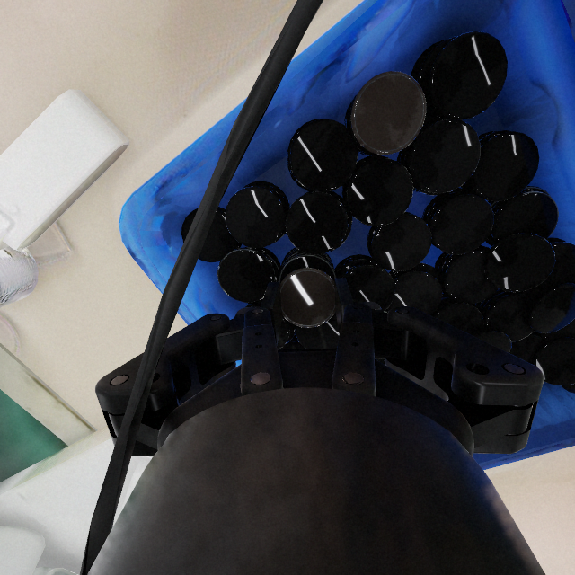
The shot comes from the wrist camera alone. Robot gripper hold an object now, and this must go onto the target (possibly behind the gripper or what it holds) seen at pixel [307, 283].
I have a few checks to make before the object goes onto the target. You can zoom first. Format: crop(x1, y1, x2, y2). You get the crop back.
crop(240, 230, 360, 350)
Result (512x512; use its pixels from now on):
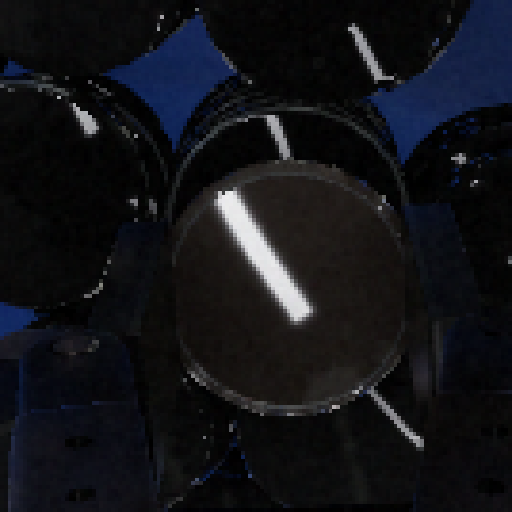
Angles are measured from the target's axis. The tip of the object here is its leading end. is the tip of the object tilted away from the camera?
yes
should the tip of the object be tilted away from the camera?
no
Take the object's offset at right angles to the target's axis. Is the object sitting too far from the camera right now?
Yes
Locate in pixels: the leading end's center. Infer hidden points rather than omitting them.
(288,287)
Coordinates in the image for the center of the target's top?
(287,225)
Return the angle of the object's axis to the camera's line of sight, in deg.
14°
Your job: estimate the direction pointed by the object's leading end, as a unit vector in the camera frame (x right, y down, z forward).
[0.06, -0.20, 0.98]
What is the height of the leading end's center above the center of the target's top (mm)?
9.8 mm
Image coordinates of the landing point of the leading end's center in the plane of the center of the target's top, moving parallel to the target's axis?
(287,260)
